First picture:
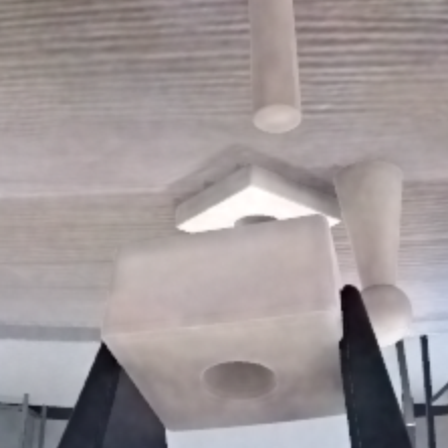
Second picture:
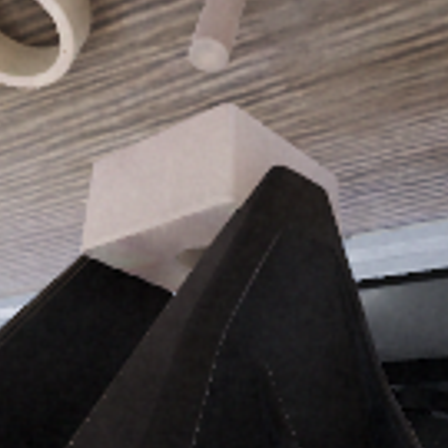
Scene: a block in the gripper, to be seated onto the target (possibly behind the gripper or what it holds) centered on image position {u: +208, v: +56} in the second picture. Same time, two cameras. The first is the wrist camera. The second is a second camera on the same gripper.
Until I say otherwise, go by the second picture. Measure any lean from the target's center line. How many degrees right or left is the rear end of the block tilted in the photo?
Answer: 11° right.
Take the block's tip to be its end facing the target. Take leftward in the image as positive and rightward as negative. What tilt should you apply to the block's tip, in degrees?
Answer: -11°
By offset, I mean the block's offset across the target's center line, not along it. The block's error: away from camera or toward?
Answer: Toward the camera.
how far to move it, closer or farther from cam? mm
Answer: farther, 1.8 mm
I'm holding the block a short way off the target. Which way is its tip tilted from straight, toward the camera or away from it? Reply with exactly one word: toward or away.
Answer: toward
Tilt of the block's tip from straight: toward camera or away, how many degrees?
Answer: Toward, 14°
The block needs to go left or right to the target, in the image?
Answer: Left
